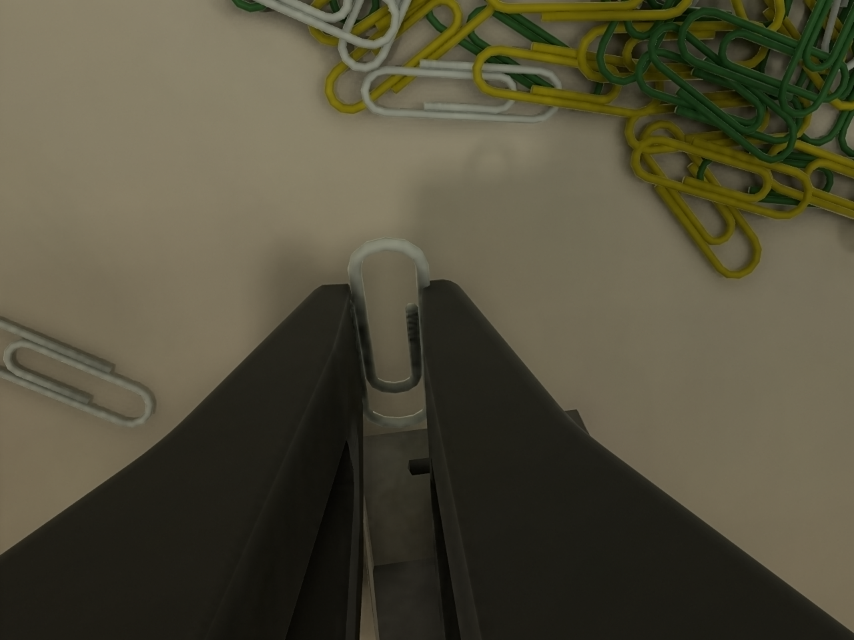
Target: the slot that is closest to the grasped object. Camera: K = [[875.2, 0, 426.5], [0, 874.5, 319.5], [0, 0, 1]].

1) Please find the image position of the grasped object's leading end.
[399, 425]
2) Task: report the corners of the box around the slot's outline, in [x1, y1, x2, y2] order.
[407, 450, 491, 474]
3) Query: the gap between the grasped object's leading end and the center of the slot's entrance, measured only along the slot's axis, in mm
6.0 mm
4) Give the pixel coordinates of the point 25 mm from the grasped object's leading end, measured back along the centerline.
[382, 273]
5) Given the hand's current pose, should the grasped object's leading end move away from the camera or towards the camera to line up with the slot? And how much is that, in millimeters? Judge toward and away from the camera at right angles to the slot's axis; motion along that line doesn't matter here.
Away, 0.4 mm
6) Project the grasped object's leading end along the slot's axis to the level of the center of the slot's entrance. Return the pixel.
[402, 467]
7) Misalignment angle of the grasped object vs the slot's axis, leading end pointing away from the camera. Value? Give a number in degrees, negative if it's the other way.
19
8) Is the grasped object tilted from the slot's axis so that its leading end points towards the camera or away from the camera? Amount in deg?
Away, 19°
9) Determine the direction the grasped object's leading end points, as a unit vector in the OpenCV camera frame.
[0.04, 0.62, 0.79]
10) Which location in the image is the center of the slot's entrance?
[449, 462]
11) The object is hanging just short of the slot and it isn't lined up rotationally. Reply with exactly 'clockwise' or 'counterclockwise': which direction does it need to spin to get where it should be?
counterclockwise
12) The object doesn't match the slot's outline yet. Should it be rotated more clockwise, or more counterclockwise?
It should be rotated more counterclockwise.
